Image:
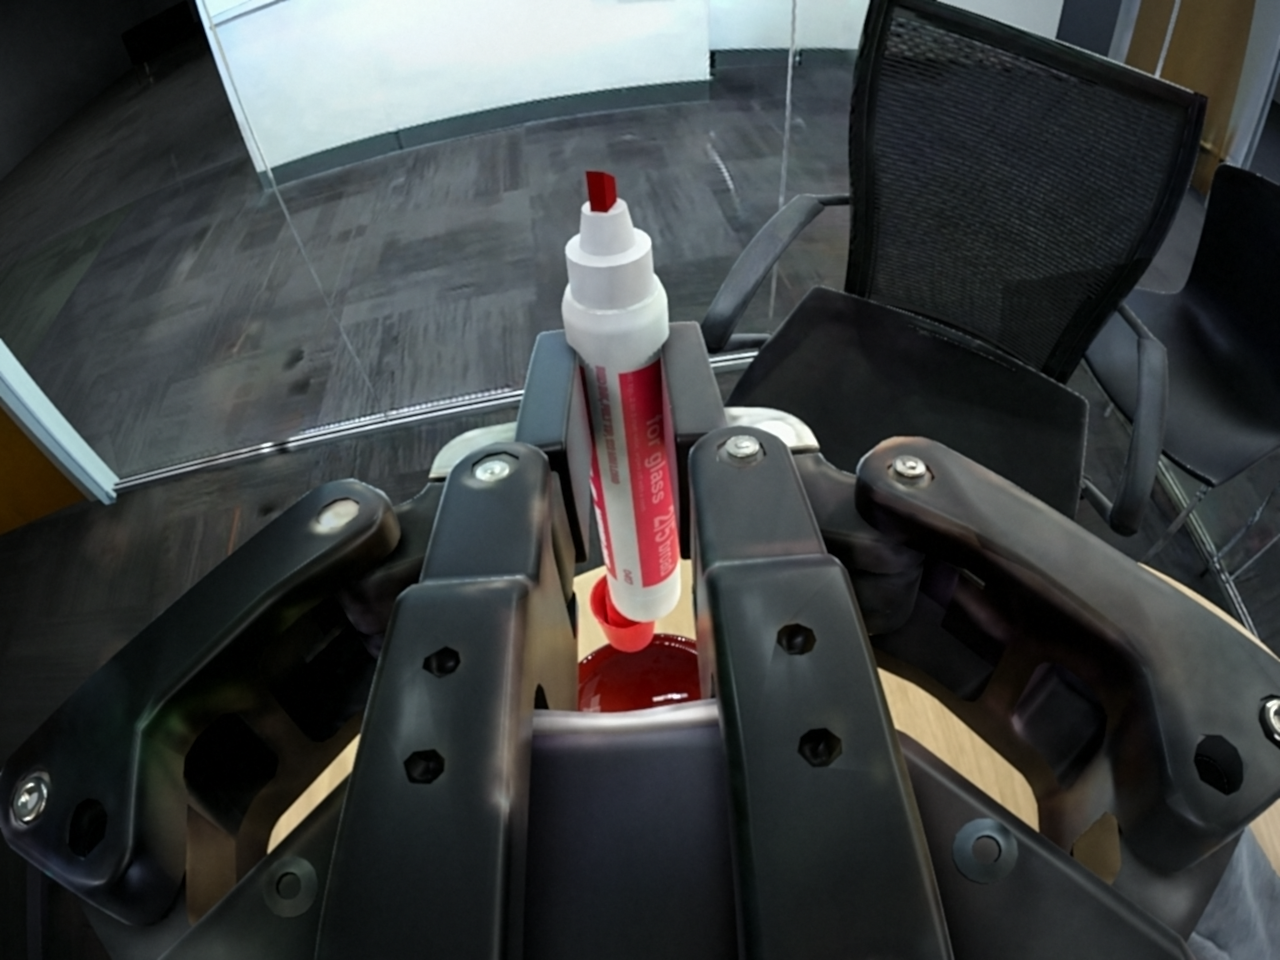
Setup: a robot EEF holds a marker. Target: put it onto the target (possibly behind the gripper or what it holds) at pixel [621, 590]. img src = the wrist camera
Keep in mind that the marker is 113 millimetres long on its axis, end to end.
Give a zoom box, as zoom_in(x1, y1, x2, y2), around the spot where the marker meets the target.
zoom_in(580, 520, 710, 650)
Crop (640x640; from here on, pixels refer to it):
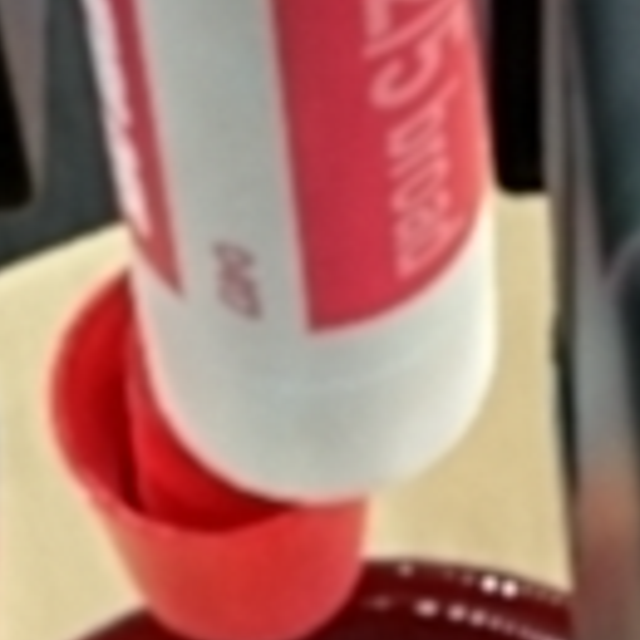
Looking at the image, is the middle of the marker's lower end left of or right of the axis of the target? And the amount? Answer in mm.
right, 6.2 mm
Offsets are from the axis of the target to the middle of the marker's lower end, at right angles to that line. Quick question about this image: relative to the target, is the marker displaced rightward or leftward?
It's displaced rightward.
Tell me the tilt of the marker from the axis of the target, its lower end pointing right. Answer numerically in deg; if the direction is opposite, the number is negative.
-1
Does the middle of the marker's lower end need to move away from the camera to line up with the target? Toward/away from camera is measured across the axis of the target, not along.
yes
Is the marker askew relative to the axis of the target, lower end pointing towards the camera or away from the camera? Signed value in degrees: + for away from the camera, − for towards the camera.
-4
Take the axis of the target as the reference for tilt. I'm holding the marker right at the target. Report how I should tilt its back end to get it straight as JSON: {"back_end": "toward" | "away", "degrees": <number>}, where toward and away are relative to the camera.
{"back_end": "toward", "degrees": 4}
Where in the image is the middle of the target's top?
(203, 344)
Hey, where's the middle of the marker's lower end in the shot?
(323, 356)
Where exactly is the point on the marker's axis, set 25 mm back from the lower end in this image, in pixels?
(293, 87)
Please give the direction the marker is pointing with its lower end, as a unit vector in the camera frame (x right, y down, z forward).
[0.06, 0.65, 0.76]
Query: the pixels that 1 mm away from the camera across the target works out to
16.3
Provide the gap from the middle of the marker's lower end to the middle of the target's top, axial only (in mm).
2.9 mm
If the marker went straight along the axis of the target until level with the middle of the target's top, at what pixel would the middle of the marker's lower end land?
(326, 380)
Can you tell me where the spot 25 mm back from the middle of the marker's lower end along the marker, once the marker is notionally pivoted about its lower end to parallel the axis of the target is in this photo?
(289, 119)
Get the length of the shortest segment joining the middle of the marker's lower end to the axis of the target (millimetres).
7.1 mm
